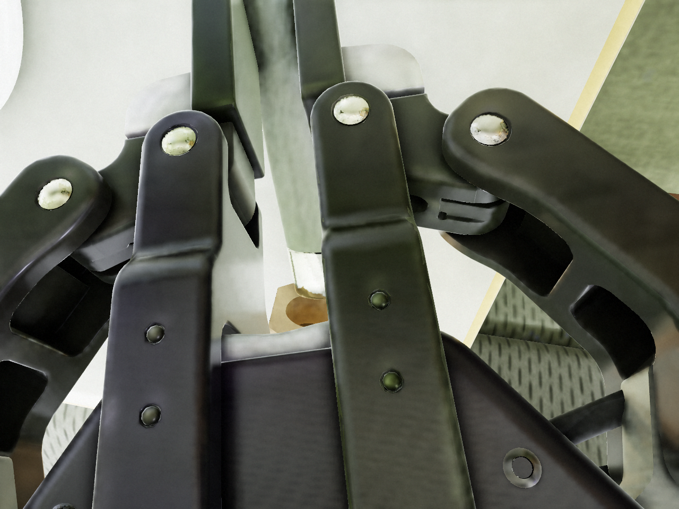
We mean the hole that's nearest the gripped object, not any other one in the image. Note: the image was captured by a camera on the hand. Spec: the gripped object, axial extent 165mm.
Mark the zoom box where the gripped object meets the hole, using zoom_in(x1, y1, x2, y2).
zoom_in(130, 80, 460, 410)
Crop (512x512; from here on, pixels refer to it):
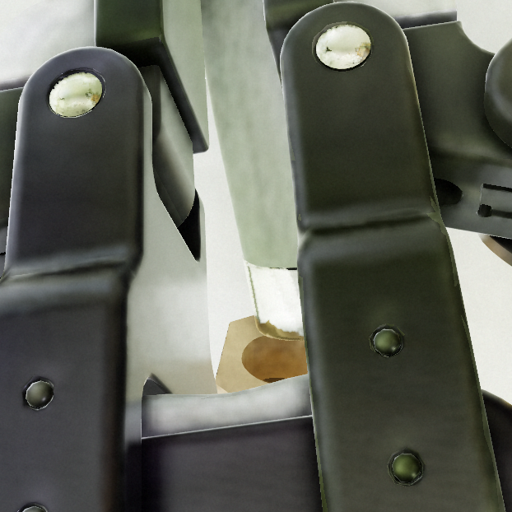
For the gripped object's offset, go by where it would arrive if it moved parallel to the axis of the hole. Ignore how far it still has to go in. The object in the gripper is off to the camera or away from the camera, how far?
Away from the camera, 4 mm.
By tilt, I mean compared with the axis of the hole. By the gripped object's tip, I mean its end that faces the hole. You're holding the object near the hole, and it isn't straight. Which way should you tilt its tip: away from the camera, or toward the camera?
away
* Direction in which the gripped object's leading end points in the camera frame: [0.12, 0.81, 0.57]
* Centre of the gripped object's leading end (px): (300, 328)
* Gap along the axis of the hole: 4 mm
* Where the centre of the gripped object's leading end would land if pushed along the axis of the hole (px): (299, 342)
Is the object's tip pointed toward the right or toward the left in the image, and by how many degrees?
Toward the right, 10°
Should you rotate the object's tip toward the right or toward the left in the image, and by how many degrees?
Toward the left, 10°
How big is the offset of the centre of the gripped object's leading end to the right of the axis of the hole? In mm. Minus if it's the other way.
+2
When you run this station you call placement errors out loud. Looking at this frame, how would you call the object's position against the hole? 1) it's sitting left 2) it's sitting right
2
